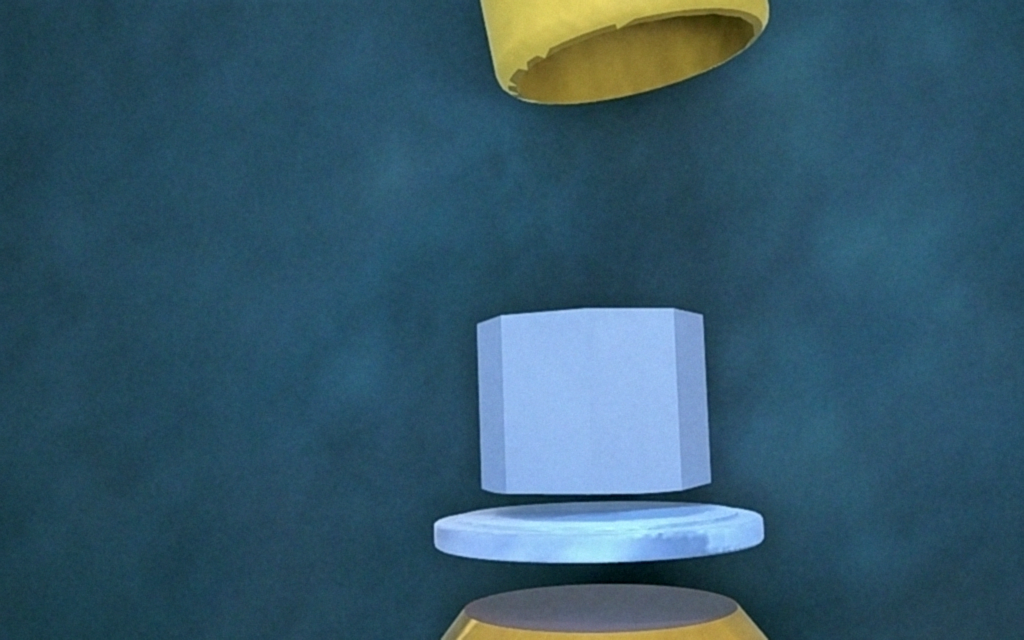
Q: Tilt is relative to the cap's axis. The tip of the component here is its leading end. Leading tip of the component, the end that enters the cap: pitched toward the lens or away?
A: Away
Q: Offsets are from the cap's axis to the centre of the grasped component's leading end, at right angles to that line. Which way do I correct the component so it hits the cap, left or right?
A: right
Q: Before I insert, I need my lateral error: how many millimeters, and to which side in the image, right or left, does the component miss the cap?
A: 10.4 mm, left
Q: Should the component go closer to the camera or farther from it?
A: Closer
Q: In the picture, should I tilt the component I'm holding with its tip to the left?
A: Yes
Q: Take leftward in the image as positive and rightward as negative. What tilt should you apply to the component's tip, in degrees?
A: 10°
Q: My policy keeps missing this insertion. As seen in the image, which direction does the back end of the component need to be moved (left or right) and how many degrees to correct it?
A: Right, 10 degrees
